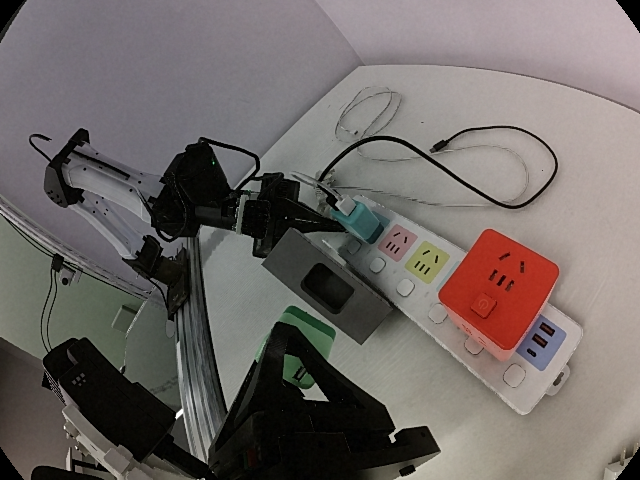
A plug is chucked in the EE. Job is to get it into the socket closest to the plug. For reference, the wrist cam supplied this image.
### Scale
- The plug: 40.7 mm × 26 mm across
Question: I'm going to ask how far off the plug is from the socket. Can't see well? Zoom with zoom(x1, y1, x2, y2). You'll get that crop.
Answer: zoom(250, 250, 410, 410)
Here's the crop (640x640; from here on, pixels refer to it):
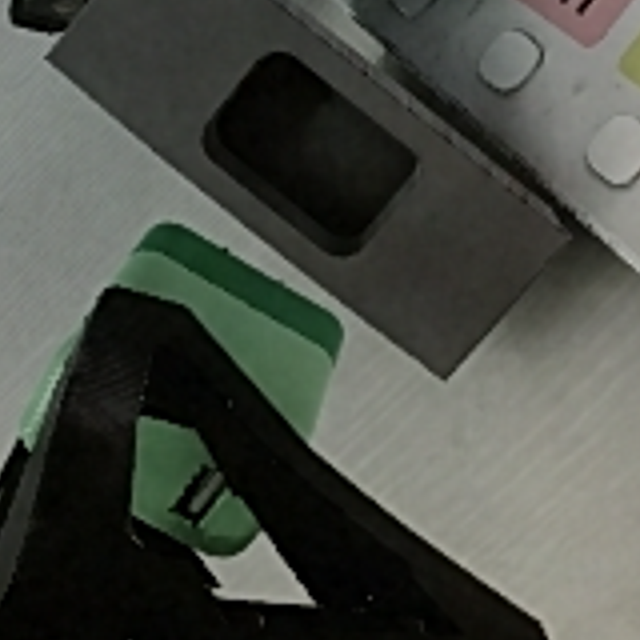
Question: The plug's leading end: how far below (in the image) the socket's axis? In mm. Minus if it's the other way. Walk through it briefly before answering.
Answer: Leading end at [248, 273], socket at [310, 155]
Gap along the axis ≈ 27.8 mm
Pushed straight in, it lands at [266, 241]
Its miss has a component of 86.3 px down in the image
Scale that way ≈ 4.4 px/mm
Offset = 86.3 / 4.4 = 19.6 mm
Answer: 19.6
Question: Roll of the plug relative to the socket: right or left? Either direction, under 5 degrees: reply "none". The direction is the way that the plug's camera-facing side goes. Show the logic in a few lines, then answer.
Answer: Across its leading end, its midline runs from [217, 254] to [279, 291]
Matched to the socket, that would run from [220, 251] to [277, 294]
So it's rolled about 8° left
Answer: left
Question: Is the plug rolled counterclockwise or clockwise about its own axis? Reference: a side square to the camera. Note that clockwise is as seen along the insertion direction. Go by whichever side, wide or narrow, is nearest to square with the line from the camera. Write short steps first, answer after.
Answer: Across its leading end, its midline runs from [217, 254] to [279, 291]
Square to the camera, that would run from [216, 257] to [280, 289]
So it's rolled about 5° clockwise
Answer: clockwise
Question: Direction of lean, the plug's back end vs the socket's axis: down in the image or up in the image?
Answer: down
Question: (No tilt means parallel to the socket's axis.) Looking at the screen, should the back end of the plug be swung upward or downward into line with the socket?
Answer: upward
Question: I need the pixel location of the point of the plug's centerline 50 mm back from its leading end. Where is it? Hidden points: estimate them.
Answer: [171, 422]
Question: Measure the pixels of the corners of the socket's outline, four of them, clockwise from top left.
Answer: [273, 39], [432, 166], [345, 269], [190, 143]
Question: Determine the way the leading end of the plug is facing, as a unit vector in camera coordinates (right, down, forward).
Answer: [0.22, -0.21, 0.95]
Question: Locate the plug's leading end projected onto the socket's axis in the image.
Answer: [298, 177]
